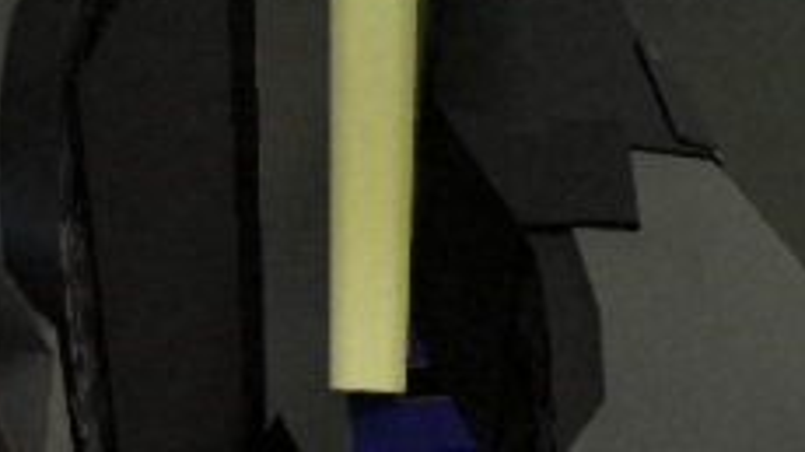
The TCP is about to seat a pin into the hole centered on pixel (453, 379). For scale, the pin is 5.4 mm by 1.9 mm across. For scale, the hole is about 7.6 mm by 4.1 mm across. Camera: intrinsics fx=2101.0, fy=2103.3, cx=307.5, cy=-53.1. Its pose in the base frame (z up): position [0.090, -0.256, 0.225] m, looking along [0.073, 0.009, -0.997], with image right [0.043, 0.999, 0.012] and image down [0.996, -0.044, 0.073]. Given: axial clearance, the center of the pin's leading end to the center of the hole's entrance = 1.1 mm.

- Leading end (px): (368, 380)
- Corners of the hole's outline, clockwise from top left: (400, 367), (502, 361), (508, 392), (404, 398)
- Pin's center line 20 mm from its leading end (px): (371, 171)
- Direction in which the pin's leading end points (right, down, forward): [0.01, 0.82, 0.57]
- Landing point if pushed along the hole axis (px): (369, 393)

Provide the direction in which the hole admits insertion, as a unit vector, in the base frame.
[0.95, 0.02, -0.30]

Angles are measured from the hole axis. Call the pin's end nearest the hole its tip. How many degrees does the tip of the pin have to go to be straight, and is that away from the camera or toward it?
13°, toward the camera

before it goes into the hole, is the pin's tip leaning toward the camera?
no

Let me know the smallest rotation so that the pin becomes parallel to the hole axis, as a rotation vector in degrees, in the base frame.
[1, -13, 2]

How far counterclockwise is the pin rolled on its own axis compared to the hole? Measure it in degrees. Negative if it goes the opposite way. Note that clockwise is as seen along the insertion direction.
-5

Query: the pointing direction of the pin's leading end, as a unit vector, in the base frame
[0.86, -0.03, -0.51]

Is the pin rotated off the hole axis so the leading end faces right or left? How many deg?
3° left

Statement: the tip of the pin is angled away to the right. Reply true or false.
false

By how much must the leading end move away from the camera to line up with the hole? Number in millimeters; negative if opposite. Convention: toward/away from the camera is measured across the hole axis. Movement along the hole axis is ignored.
1

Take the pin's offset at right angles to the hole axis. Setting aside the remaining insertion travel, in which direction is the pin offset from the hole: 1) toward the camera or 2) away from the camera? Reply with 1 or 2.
1
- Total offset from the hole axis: 6 mm
